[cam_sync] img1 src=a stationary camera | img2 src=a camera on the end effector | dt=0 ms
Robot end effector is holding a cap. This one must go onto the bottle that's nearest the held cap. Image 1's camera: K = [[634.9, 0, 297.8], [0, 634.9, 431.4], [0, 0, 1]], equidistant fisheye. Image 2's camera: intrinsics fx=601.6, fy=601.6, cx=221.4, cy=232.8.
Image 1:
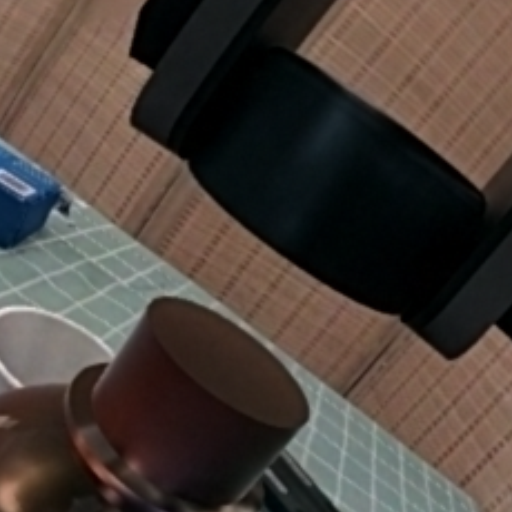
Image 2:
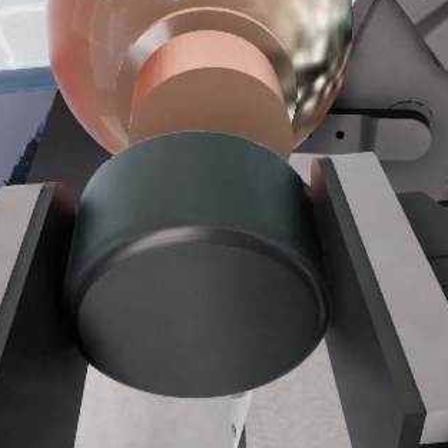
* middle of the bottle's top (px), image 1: (232, 358)
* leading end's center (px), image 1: (299, 231)
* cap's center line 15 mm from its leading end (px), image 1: (378, 128)
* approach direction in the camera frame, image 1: [-0.61, 0.70, 0.38]
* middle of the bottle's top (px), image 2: (211, 145)
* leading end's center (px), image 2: (197, 229)
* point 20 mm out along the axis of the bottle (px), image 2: (219, 226)
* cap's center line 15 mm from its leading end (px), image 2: (198, 319)
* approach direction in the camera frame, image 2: [-0.06, -0.63, 0.78]
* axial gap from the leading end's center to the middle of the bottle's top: 18 mm
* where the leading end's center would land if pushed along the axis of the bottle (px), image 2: (193, 156)
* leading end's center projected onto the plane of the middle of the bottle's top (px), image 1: (210, 347)
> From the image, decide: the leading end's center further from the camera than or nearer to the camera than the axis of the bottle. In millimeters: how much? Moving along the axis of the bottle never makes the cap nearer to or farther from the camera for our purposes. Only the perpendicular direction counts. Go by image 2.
further, 2 mm
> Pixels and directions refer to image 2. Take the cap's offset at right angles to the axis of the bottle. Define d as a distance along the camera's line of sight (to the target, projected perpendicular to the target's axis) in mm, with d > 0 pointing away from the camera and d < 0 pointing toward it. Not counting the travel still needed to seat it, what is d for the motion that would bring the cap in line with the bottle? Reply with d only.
-2
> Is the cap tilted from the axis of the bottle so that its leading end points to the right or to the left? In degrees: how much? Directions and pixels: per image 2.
right, 1 degree
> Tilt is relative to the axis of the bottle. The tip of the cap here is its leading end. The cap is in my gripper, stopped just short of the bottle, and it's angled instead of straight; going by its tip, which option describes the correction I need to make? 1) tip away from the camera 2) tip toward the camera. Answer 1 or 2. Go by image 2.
1
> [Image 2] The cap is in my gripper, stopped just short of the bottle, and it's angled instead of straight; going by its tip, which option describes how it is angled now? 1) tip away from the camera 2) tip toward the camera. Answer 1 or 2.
2
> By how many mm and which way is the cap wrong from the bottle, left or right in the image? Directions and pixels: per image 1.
3 mm left
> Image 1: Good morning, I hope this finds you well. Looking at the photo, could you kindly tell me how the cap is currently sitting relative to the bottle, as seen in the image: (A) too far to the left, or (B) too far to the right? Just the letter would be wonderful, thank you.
A
